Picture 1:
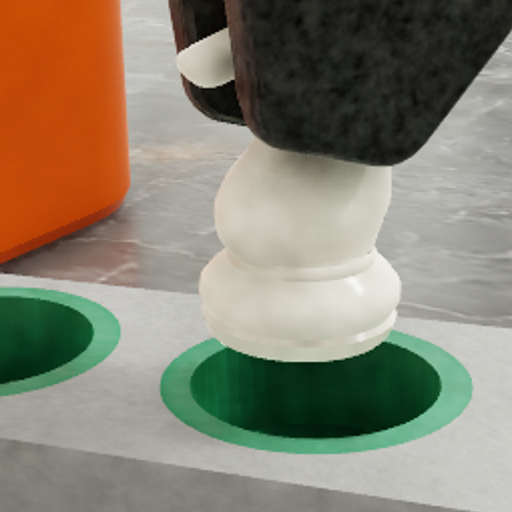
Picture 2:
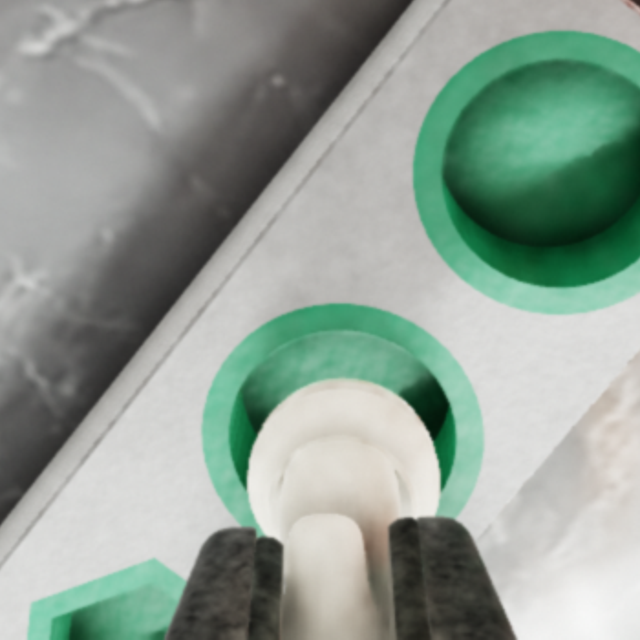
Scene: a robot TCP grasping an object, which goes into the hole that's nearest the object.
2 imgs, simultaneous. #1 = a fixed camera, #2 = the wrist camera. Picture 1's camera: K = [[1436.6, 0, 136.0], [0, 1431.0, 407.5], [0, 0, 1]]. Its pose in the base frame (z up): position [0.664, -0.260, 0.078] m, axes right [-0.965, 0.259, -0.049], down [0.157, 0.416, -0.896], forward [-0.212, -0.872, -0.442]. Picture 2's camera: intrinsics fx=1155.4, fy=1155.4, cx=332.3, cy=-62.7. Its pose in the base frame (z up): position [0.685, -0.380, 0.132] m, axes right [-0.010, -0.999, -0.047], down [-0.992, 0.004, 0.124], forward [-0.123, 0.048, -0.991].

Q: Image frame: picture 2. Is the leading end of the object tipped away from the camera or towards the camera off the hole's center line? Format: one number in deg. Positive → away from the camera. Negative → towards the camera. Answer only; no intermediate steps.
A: -2.3
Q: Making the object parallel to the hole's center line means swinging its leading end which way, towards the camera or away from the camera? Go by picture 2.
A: Away
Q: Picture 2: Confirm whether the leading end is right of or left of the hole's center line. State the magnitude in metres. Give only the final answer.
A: 0.000 m
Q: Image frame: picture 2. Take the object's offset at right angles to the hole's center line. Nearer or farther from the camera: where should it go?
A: farther
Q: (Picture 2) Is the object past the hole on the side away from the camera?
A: No
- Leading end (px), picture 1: (297, 327)
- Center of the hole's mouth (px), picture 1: (314, 381)
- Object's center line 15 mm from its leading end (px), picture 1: (304, 171)
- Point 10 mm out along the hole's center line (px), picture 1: (314, 283)
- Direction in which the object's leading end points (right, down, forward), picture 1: [0.01, 0.90, 0.43]
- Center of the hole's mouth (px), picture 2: (342, 438)
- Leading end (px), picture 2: (345, 455)
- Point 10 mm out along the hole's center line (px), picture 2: (338, 496)
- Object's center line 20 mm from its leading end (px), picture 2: (336, 603)
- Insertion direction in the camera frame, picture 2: [0.05, -0.12, 0.99]
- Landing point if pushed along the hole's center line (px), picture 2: (347, 424)
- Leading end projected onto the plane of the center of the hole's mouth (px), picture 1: (297, 381)
